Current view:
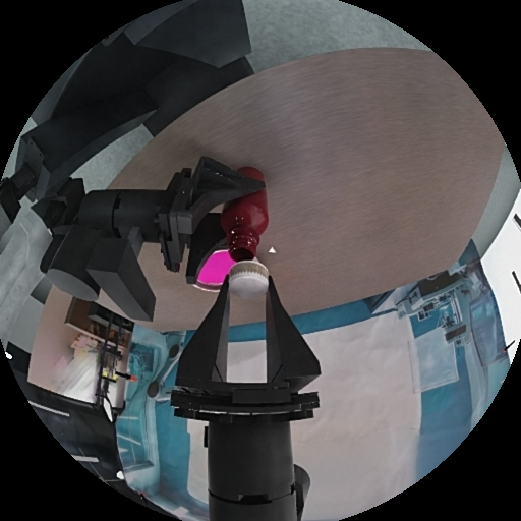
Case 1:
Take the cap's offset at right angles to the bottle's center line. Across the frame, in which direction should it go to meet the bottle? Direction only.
left
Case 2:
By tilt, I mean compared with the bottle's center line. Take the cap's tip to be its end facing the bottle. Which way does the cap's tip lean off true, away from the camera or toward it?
Away
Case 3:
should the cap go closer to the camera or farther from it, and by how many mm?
farther from the camera, 14.7 mm
